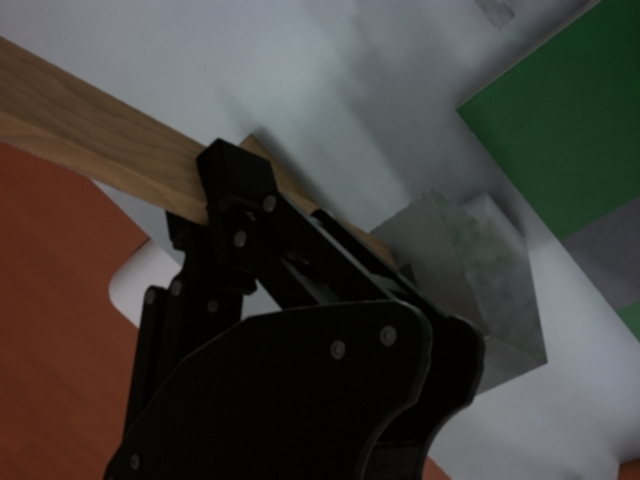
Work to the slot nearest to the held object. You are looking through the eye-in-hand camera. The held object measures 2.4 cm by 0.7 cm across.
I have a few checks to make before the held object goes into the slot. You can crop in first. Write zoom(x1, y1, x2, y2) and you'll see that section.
zoom(290, 190, 460, 360)
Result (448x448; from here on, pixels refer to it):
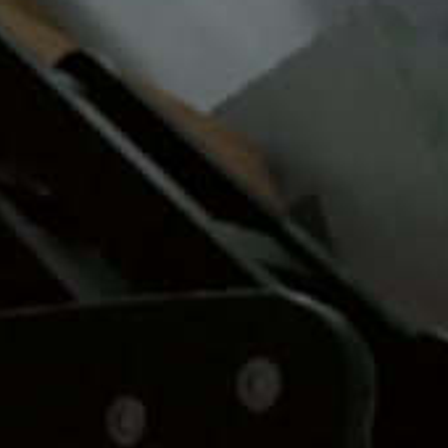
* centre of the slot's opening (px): [317, 285]
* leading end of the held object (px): [263, 219]
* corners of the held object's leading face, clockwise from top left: [214, 166], [252, 135], [317, 278], [275, 309]
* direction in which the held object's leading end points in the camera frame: [0.67, 0.32, 0.67]
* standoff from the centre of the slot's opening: 1.2 mm
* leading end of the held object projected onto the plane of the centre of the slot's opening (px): [269, 222]
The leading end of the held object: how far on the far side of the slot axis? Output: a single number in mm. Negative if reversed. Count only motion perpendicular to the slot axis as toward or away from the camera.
11.7
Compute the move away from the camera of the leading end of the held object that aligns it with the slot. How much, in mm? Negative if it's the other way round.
-11.7
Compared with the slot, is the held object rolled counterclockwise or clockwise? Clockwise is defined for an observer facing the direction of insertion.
counterclockwise
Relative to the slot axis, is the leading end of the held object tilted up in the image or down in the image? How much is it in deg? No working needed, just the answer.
up, 1°
